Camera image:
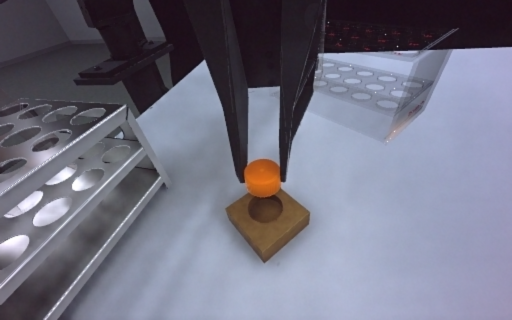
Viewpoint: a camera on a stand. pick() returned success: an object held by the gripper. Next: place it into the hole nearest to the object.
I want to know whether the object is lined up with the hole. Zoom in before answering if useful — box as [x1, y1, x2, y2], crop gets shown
[220, 140, 320, 240]
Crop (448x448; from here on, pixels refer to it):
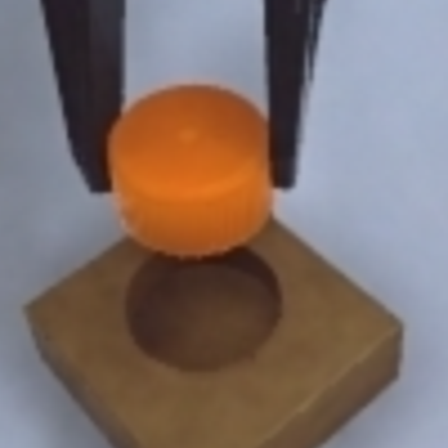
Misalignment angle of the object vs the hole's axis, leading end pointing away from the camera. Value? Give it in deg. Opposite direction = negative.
-0.7
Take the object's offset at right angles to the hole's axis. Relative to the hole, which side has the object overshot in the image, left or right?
Right
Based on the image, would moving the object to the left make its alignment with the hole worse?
No
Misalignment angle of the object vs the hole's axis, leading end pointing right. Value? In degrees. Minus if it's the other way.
-1.2
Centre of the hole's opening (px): [202, 300]
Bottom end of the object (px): [195, 194]
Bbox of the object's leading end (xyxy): [116, 137, 275, 257]
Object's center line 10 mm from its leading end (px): [189, 140]
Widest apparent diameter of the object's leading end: 159 px
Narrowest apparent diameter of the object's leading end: 118 px
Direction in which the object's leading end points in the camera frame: [0.10, 0.74, 0.66]
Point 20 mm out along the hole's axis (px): [188, 211]
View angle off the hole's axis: 35.2°
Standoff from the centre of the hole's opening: 21.0 mm
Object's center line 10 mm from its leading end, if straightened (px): [187, 141]
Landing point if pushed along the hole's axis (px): [208, 288]
